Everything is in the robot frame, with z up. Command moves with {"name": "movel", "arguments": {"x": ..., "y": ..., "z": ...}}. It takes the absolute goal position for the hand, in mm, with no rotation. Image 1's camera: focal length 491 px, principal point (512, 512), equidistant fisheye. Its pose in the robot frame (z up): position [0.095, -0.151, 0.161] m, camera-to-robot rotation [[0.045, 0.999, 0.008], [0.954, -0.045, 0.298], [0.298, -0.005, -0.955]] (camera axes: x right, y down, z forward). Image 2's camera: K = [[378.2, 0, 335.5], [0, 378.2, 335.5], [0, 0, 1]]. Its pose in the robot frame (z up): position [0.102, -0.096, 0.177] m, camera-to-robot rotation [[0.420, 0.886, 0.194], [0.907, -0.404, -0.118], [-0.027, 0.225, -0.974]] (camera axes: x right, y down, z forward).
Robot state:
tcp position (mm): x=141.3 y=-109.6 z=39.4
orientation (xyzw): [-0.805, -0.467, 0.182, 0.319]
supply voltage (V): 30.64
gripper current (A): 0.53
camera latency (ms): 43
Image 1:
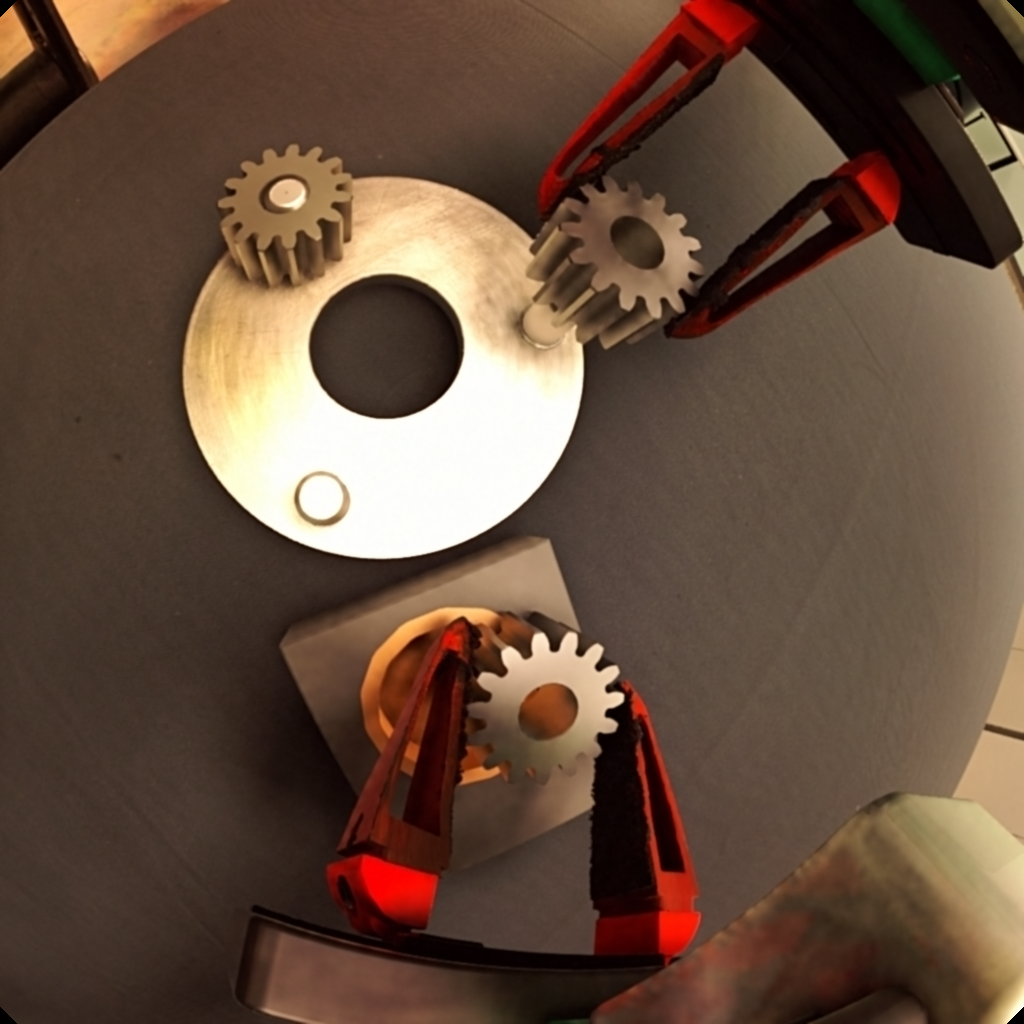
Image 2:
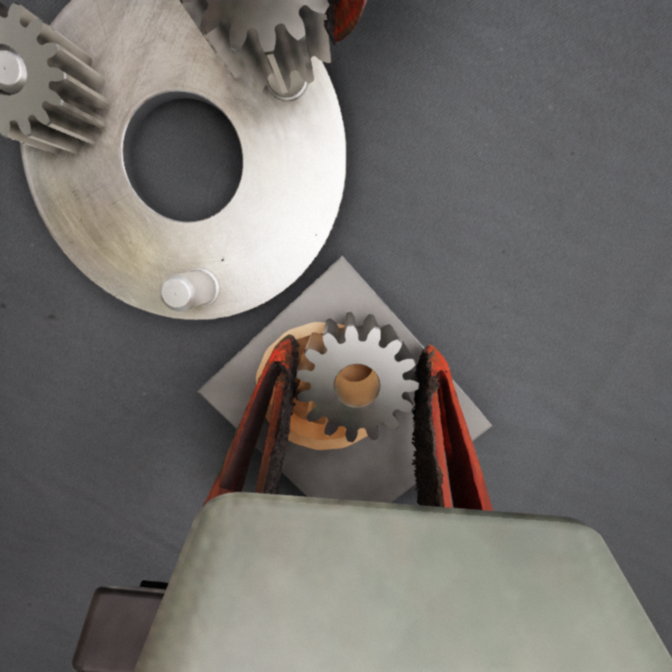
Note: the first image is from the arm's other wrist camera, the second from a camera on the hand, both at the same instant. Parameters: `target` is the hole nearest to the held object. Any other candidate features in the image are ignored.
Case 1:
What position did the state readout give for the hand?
x=141.3 y=-109.6 z=39.4
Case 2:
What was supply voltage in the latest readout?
30.64 V
